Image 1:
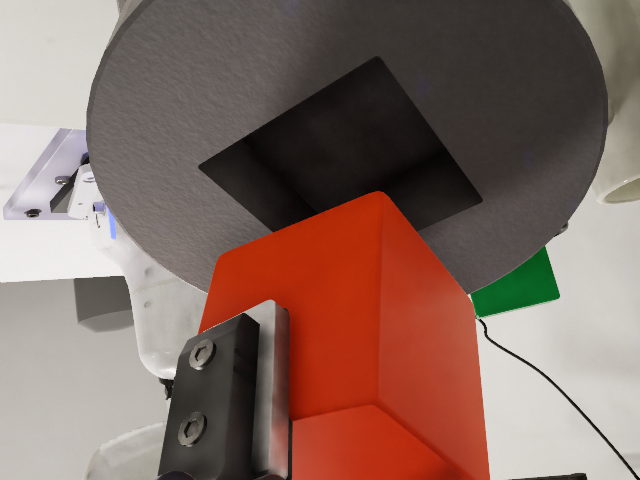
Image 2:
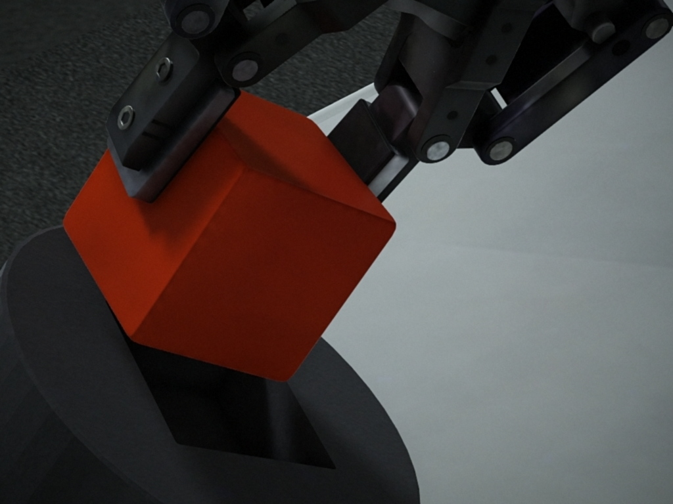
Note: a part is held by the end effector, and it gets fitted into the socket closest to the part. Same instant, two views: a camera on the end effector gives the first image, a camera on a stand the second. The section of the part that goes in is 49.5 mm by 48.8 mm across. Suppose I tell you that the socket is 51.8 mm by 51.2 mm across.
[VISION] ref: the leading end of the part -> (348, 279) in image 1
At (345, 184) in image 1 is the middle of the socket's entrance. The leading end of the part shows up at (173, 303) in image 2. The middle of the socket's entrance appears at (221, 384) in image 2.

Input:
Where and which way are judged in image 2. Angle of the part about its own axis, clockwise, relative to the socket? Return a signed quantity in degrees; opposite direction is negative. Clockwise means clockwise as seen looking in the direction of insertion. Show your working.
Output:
Across its leading end, its midline runs from (92, 280) to (247, 325)
Matched to the socket, that would run from (93, 281) to (246, 324)
So it's rolled about 1° clockwise
=> 1

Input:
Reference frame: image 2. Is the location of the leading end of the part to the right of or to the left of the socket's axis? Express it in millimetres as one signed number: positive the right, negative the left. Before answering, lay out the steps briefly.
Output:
Leading end at (173, 303), socket at (221, 384)
Gap along the axis ≈ 12.6 mm
Pushed straight in, it lands at (146, 340)
Its miss has a component of 85.8 px to the left
Scale that way ≈ 3.99 px/mm
Offset = 85.8 / 3.99 = 21.5 mm
=> -21.5

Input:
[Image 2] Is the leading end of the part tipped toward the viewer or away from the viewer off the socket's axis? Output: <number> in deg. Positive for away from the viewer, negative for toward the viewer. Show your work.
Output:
If it were straight, the part would be seen about 63° from end-on
It's seen about 68° from end-on
Its back end leans 68 - 63 = 5° away from the viewer, so its leading end points toward the viewer
=> -5
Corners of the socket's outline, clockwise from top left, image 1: (195, 166), (378, 54), (484, 201), (322, 274)
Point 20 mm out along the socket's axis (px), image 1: (348, 245)
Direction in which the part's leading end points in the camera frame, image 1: [0.08, -0.76, 0.65]
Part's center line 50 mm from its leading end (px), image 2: (283, 142)
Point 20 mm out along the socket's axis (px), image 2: (263, 327)
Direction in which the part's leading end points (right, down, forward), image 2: [-0.55, 0.78, 0.30]
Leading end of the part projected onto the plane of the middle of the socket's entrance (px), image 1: (346, 242)
